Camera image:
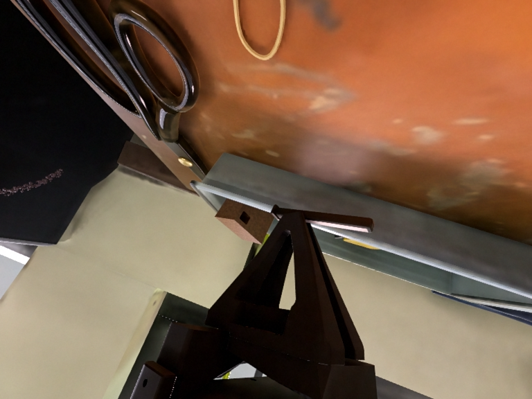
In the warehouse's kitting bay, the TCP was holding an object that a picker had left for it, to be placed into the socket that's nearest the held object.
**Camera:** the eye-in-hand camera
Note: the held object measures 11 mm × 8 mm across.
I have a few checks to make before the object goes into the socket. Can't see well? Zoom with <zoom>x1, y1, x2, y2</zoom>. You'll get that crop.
<zoom>170, 110, 330, 270</zoom>
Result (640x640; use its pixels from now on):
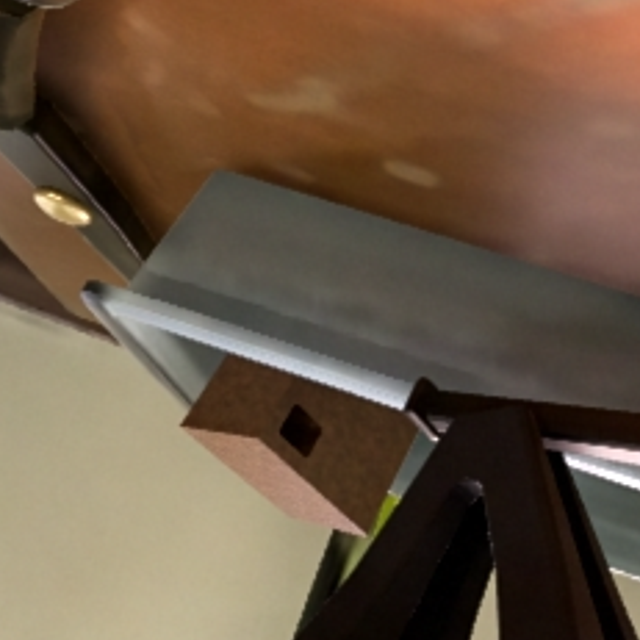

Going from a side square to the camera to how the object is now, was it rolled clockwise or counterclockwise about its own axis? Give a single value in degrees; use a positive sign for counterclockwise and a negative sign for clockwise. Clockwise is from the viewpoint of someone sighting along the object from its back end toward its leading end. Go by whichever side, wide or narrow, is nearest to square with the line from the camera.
-29

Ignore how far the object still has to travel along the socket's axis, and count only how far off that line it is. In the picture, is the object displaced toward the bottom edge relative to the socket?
No

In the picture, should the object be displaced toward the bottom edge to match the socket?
Yes

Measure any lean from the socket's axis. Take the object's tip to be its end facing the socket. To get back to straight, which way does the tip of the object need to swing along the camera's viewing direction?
Toward the camera

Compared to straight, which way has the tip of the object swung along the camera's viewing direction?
Away from the camera

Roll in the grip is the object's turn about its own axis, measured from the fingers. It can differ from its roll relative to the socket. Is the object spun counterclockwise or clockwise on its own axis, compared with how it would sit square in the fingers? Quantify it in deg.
clockwise, 6°

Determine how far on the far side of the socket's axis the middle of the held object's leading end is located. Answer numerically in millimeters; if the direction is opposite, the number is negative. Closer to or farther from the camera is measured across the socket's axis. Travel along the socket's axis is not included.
-19

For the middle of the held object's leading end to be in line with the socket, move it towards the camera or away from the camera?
away

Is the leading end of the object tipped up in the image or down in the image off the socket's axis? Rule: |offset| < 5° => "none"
none

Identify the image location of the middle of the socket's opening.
(301, 430)

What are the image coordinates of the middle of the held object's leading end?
(423, 408)

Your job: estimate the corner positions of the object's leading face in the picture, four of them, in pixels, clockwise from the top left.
(417, 374), (446, 407), (429, 441), (398, 409)

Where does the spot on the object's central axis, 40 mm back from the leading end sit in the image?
(613, 434)

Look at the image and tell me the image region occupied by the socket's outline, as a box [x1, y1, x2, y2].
[277, 401, 323, 459]

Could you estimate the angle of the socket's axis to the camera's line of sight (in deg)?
41°

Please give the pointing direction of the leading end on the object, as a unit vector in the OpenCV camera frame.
[-0.70, -0.06, 0.71]

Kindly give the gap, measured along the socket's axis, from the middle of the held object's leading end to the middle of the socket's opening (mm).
56 mm

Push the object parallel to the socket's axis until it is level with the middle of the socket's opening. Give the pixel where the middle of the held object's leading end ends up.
(247, 391)

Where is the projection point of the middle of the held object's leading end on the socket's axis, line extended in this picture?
(476, 455)

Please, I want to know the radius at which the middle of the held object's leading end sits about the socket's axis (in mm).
20 mm
